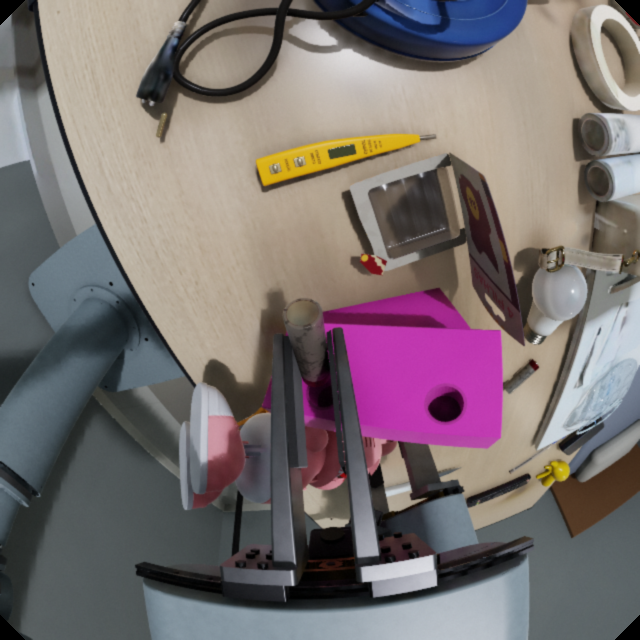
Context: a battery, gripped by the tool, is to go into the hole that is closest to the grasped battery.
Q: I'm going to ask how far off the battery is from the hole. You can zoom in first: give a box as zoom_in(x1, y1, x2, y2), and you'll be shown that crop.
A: zoom_in(250, 320, 370, 440)
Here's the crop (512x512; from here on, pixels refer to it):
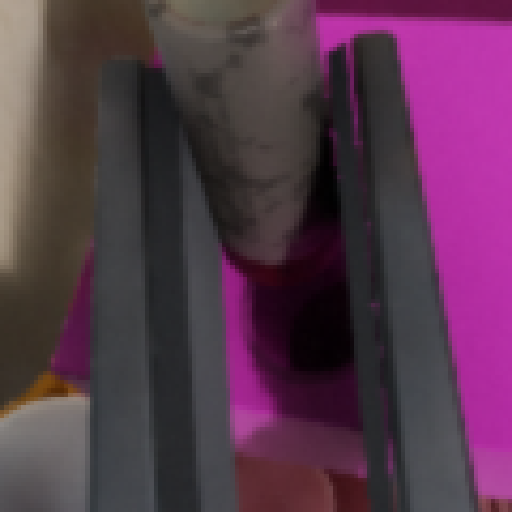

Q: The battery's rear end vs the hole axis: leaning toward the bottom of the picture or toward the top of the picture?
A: up

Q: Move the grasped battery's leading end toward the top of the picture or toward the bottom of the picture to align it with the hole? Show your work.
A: Leading end at (283, 236), hole at (319, 304)
Gap along the axis ≈ 10.6 mm
Pushed straight in, it lands at (312, 270)
Its miss has a component of 35.1 px toward the top of the picture
Scale that way ≈ 7.66 px/mm
Offset = 35.1 / 7.66 = 4.6 mm
Answer: down

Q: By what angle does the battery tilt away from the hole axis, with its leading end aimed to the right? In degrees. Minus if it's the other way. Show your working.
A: Leading end at (283, 236)
30 mm back along its center line: (251, 98)
If it were straight, that would be at (179, 113)
The difference has a component of 70.3 px to the right
At about 9.94 px/mm, that's 70.3 / 9.94 = 7.1 mm
Its rear end leans asin(7.1 / 30) = 14° that way, so its leading end points to the left
Answer: -14
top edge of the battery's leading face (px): (283, 184)
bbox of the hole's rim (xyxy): [251, 238, 388, 373]
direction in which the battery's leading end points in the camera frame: [0.09, 0.59, 0.80]
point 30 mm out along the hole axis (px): (226, 202)
